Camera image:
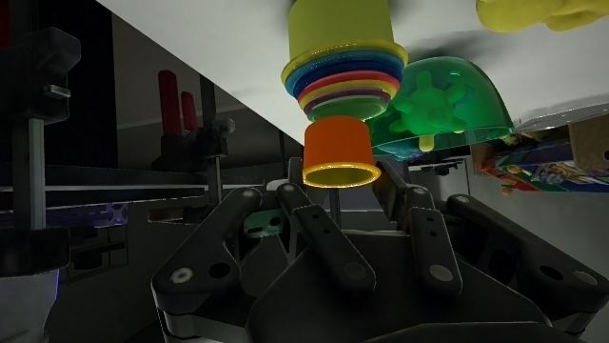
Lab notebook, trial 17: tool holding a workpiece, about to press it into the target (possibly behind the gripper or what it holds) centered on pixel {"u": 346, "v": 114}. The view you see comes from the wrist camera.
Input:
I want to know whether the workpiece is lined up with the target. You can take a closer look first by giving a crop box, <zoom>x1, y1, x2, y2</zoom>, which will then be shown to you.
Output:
<zoom>220, 70, 420, 270</zoom>
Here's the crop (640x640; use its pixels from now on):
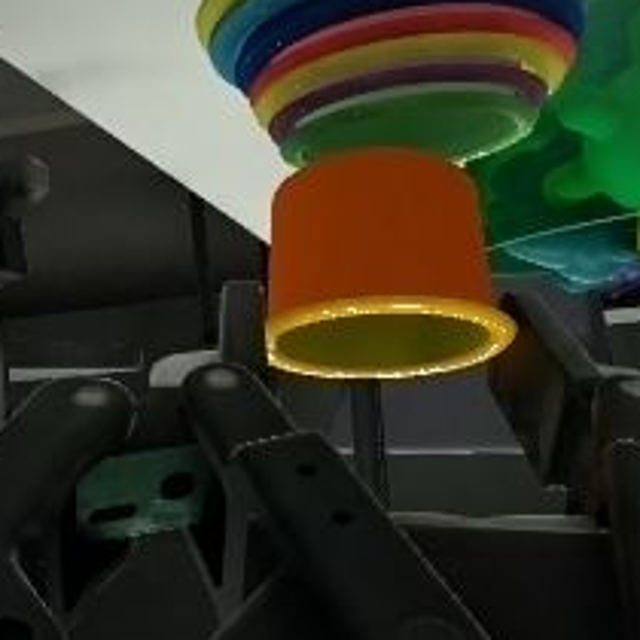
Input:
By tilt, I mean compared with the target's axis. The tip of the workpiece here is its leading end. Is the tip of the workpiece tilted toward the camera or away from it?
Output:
away
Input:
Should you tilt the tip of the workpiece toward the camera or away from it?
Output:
toward
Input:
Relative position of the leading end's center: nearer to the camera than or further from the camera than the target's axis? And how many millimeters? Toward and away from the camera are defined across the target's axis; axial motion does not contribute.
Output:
Can't tell exactly from this view: probably between 10 mm nearer and 1 mm further. A closer look or another angle would help.
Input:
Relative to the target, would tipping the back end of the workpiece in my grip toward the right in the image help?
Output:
Yes
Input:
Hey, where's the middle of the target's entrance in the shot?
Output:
(406, 145)
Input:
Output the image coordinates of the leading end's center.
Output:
(372, 190)
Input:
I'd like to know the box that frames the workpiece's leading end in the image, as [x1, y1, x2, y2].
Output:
[276, 142, 470, 229]
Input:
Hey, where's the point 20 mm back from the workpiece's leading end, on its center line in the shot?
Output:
(377, 281)
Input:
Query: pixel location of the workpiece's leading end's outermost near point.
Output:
(366, 143)
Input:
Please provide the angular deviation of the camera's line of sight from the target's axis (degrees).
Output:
75°
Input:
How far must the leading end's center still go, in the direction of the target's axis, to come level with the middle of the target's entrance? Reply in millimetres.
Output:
11 mm
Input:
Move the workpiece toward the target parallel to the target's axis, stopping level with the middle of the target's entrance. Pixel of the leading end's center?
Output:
(367, 139)
